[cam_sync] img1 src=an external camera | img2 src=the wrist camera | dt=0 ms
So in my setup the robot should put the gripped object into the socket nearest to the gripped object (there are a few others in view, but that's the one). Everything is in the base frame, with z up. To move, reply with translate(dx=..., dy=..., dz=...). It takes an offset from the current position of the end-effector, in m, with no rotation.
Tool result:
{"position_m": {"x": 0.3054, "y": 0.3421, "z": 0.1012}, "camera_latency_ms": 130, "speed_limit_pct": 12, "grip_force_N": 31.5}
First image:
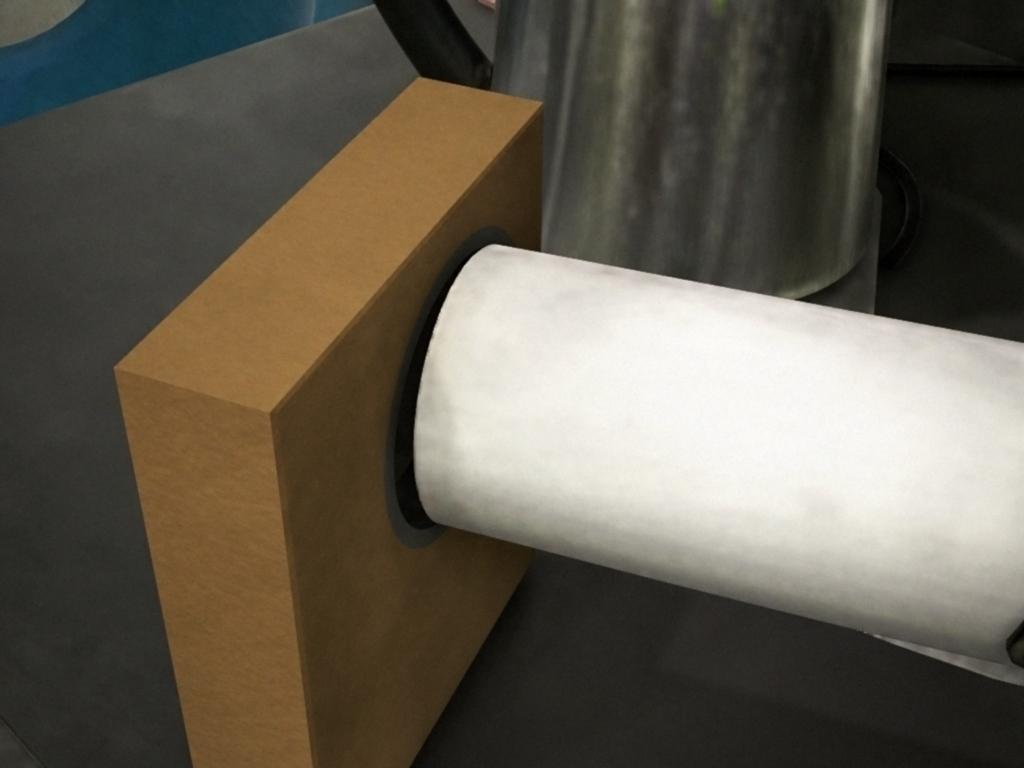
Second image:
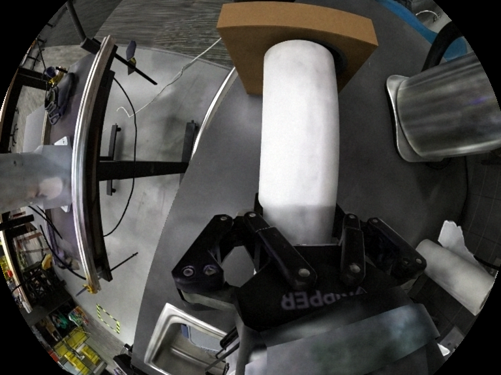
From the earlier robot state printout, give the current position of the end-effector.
{"x": 0.3054, "y": 0.3421, "z": 0.1012}
